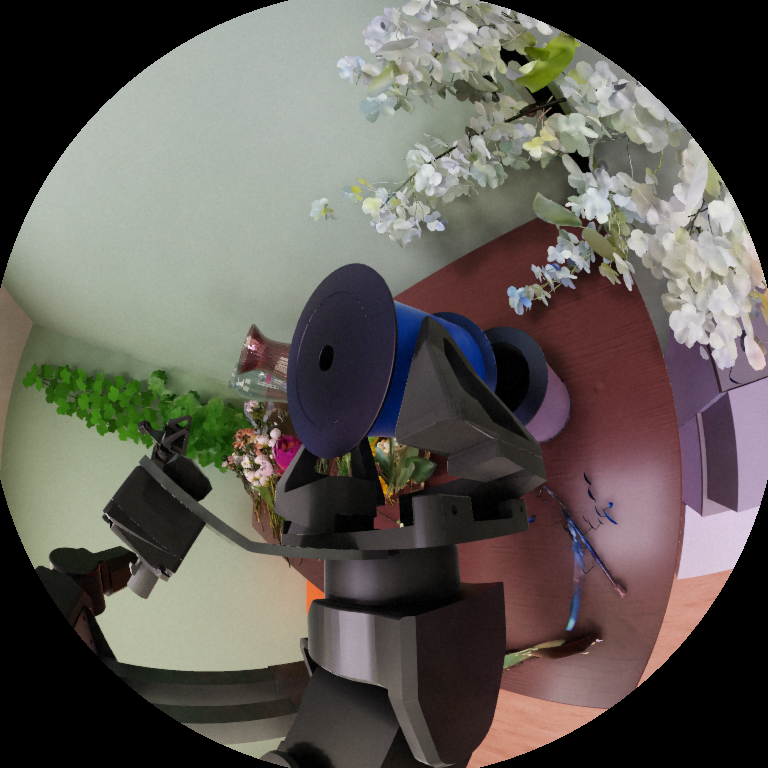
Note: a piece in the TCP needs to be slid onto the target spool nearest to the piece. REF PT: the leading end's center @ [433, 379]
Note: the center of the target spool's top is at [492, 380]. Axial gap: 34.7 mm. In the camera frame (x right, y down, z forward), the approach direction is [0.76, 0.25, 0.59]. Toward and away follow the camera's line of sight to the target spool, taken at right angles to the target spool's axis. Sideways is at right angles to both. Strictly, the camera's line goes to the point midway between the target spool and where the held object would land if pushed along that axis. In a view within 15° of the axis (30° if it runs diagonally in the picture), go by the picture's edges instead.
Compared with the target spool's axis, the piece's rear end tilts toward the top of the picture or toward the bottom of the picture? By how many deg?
Down, 6 degrees
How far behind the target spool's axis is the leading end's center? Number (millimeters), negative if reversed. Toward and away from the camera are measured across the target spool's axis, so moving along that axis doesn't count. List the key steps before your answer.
Leading end at [433, 379], target spool at [492, 380]
Gap along the axis ≈ 34.7 mm
Pushed straight on, it lands at [461, 390]
Its miss has a component of 23.5 px away from the viewer
Scale that way ≈ 1.06 px/mm
Offset = 23.5 / 1.06 = 22.2 mm
Final answer: 22.2
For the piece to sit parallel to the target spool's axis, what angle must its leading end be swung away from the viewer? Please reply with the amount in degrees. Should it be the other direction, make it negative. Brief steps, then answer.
If it were straight, the piece would be seen about 44° from end-on
It's seen about 38° from end-on
Its rear end leans 44 - 38 = 6° toward the viewer, so its leading end points away from the viewer
Final answer: -6
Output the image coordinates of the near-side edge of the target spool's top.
[541, 403]
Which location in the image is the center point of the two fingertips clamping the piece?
[383, 362]
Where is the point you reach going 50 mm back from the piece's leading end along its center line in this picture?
[380, 368]
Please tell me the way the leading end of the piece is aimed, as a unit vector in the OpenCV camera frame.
[0.73, 0.11, 0.67]
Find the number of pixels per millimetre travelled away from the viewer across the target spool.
1.1
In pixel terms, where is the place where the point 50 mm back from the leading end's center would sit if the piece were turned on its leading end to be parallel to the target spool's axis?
[378, 356]
